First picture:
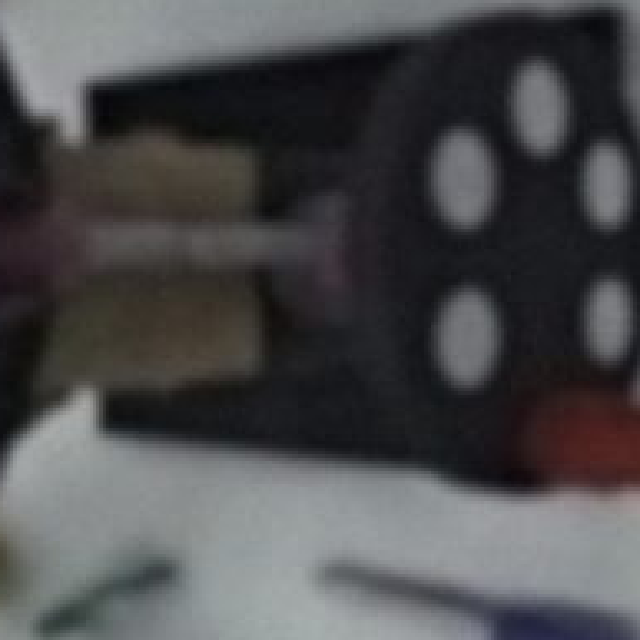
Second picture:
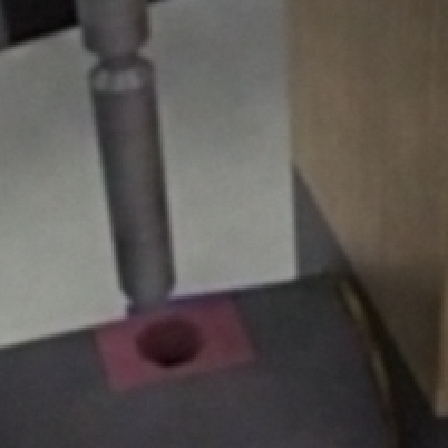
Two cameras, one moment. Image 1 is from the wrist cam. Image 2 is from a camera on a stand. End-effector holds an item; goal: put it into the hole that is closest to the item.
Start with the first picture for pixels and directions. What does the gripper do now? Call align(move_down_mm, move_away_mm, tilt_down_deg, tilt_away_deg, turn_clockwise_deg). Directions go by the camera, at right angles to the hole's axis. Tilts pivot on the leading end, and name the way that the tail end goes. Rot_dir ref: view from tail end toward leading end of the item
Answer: align(2.9, 2.1, 1, -1, 0)
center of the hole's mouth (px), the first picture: [347, 259]
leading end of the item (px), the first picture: [320, 245]
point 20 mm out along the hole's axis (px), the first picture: [272, 261]
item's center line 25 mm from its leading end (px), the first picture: [216, 245]
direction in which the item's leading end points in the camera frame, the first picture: [0.62, -0.07, 0.78]
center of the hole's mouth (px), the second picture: [170, 341]
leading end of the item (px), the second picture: [150, 304]
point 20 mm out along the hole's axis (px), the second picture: [152, 210]
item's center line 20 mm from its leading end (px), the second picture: [132, 161]
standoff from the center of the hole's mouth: 9 mm
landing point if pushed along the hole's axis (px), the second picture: [159, 362]
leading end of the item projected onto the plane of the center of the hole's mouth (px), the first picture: [355, 244]

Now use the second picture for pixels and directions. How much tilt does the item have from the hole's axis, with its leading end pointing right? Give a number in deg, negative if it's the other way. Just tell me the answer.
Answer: -1
